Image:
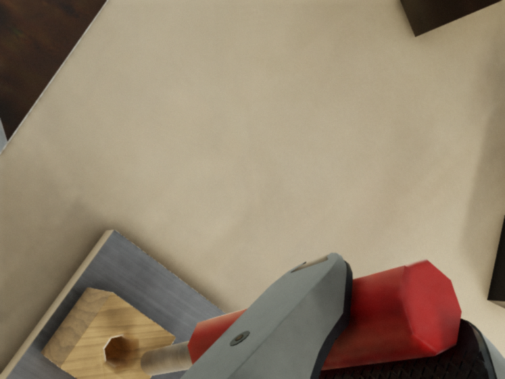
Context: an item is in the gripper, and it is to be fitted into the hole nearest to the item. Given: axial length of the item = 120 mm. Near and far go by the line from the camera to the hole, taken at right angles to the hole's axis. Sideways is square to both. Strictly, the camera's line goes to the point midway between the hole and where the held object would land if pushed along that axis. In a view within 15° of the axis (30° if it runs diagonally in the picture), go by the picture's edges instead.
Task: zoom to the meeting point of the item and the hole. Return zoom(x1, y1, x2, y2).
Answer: zoom(70, 219, 230, 379)
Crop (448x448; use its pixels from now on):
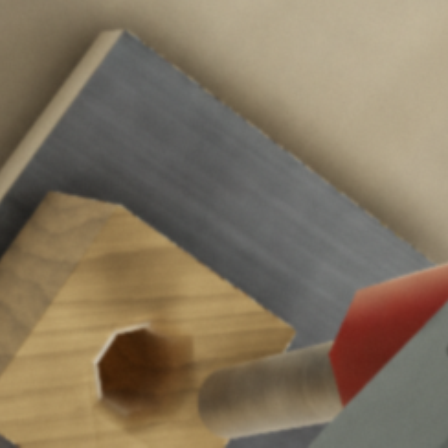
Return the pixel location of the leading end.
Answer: (226, 402)
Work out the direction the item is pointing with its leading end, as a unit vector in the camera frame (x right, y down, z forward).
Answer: [-0.59, 0.31, 0.74]
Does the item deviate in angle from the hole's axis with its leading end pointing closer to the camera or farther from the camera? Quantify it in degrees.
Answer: 1° closer
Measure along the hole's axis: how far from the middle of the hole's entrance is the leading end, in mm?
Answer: 8 mm
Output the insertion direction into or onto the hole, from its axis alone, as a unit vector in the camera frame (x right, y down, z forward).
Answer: [-0.49, 0.09, 0.87]
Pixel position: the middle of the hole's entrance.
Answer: (143, 372)
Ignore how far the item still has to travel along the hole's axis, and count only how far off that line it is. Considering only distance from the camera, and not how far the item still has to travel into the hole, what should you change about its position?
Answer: Move it closer to the camera
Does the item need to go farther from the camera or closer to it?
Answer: Closer to the camera, by 9 mm.
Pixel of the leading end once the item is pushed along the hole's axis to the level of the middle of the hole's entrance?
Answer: (204, 392)
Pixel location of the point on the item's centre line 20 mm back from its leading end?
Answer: (308, 386)
